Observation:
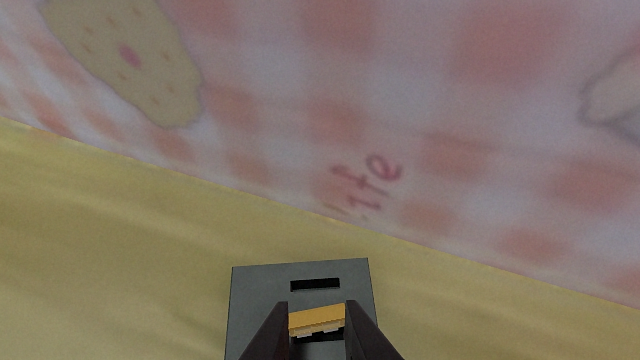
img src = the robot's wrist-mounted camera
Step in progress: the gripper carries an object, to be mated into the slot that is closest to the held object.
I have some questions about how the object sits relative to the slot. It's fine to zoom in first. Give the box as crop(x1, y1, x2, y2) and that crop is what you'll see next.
crop(250, 240, 370, 360)
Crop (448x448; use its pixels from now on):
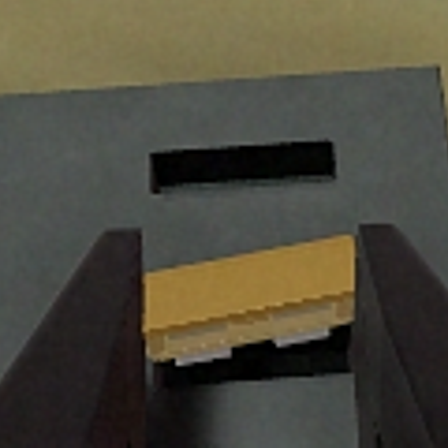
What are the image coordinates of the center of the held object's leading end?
(252, 348)
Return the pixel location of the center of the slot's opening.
(253, 355)
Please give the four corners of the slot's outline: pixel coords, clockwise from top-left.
(152, 338), (351, 324), (356, 373), (153, 388)
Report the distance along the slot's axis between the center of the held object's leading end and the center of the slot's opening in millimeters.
Unclear from nearly end-on: about 0 to 12 mm. A side view would help.
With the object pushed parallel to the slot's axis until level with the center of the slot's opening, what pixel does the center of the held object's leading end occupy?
(255, 363)
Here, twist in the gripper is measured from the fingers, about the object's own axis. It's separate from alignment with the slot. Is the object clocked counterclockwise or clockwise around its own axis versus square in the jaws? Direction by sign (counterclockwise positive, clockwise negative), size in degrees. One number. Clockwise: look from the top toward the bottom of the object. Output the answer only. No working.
9
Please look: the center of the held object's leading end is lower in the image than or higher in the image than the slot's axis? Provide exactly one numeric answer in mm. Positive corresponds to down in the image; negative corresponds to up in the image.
0.7
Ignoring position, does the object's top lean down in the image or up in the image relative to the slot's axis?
up
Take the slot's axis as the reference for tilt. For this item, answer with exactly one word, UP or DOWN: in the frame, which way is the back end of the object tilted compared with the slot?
UP
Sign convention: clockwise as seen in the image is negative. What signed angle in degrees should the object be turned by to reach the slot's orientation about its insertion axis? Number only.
-7
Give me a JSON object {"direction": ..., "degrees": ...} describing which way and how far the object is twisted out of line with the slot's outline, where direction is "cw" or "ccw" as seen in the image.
{"direction": "ccw", "degrees": 7}
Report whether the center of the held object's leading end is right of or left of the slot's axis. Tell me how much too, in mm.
right, 0.2 mm
